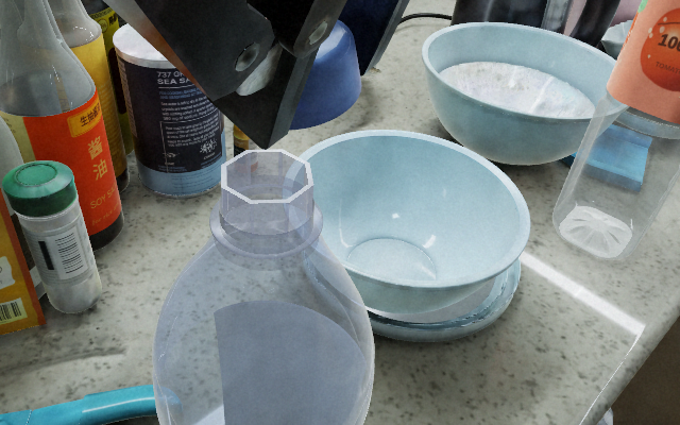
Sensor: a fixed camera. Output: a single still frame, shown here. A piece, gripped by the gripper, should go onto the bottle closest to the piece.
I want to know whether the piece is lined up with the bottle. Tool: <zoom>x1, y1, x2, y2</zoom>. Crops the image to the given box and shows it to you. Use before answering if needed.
<zoom>190, 20, 430, 260</zoom>
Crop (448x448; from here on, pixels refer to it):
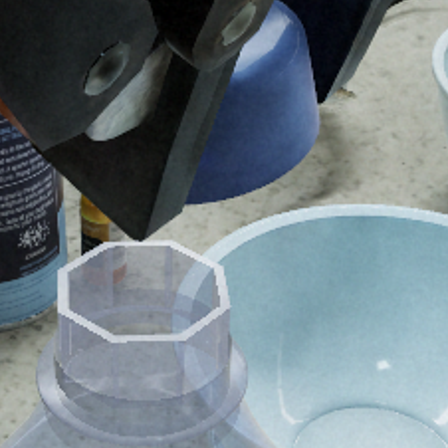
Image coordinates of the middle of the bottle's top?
[143, 288]
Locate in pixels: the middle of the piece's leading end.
[206, 136]
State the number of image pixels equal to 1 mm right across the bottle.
6.8
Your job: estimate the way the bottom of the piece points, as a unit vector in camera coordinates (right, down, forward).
[0.13, 0.70, 0.70]
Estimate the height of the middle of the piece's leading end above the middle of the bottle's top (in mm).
22.2 mm
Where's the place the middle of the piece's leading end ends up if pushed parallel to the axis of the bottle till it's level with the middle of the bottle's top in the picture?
[200, 266]
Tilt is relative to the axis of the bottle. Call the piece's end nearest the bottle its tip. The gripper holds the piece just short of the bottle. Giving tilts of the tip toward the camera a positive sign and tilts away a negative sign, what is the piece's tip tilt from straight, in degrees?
-4°
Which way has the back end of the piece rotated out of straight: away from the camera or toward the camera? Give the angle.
Toward the camera, 4°
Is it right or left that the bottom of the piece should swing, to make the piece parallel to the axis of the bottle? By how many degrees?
left, 13°
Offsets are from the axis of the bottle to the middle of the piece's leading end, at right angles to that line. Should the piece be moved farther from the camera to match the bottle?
No
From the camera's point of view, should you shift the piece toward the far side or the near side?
The near side
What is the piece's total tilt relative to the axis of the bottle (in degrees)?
13°
